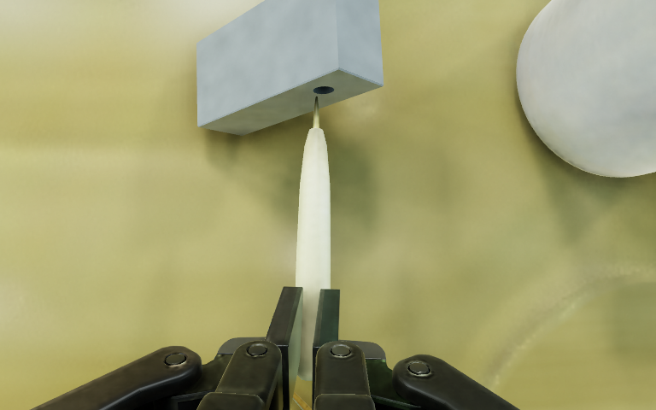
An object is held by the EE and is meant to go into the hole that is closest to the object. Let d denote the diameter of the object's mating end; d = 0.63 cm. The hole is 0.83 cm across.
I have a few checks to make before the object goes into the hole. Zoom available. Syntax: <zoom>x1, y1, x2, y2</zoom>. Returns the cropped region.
<zoom>280, 60, 380, 160</zoom>
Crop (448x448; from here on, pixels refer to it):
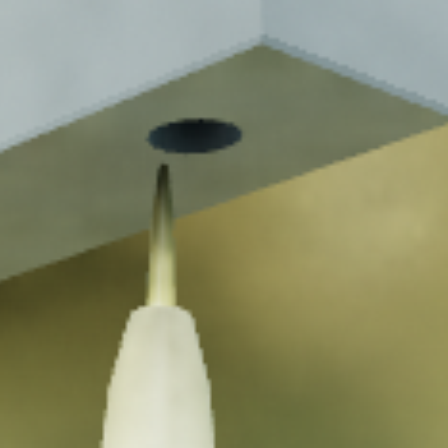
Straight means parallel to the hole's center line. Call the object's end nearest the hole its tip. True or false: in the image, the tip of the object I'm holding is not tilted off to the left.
True
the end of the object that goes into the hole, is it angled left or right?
right
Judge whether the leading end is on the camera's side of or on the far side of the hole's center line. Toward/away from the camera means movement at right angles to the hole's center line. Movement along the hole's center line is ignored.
Far side
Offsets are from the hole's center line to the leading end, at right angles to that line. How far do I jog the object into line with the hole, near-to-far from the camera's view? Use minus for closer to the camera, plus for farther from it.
-3.5 mm
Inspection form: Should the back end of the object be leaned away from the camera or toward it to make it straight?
The back end should be leaned 10° away from the camera.
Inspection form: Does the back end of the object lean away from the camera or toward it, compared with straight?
The back end leans 10° toward the camera.
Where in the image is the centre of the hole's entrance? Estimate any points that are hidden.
(194, 136)
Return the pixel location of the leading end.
(163, 166)
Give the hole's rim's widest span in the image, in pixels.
95
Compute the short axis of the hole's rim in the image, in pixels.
34
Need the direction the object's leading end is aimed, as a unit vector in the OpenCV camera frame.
[0.01, -0.96, 0.30]
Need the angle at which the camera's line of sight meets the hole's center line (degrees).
70
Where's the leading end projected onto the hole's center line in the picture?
(195, 150)
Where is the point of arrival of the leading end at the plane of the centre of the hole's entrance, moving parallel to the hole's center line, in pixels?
(163, 152)
